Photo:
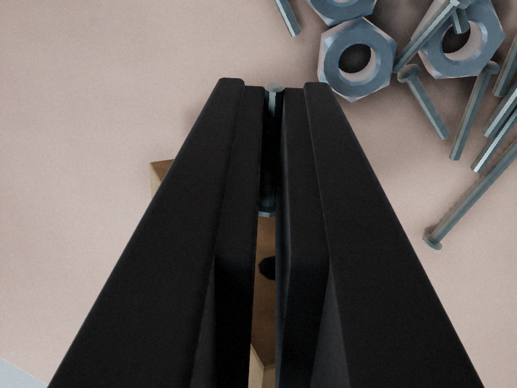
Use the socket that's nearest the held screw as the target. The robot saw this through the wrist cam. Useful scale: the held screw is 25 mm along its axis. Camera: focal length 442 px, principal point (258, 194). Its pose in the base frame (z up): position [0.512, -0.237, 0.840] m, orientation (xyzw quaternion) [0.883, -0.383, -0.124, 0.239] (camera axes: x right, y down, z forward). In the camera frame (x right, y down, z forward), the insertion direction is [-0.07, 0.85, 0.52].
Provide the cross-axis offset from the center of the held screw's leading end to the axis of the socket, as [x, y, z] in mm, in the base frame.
[1.9, -2.4, 1.6]
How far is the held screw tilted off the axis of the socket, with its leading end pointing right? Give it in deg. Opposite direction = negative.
1
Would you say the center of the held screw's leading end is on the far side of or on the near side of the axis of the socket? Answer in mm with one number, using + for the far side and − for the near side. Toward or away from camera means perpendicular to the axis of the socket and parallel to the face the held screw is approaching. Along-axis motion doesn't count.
1
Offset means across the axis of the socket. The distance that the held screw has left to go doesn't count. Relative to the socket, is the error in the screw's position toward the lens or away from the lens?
Away from the lens
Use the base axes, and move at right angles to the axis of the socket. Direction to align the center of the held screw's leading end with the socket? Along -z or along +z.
+z
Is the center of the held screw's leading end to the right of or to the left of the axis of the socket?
Left
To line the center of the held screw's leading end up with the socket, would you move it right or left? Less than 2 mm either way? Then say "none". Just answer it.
Right
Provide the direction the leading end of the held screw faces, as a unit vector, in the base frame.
[-0.76, -0.64, -0.14]
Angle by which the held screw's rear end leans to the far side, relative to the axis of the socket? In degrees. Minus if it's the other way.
-8
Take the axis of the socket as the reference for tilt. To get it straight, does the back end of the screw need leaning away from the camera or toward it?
Away from the camera
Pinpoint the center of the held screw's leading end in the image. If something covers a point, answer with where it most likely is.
(266, 211)
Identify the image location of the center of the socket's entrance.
(277, 268)
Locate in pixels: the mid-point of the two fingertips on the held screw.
(270, 149)
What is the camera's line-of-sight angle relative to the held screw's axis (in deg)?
49°
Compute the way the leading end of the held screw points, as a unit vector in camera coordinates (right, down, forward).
[-0.03, 0.77, 0.63]
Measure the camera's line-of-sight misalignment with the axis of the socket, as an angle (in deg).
49°
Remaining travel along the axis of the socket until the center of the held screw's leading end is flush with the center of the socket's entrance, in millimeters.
12 mm
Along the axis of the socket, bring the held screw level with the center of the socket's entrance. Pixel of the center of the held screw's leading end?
(261, 261)
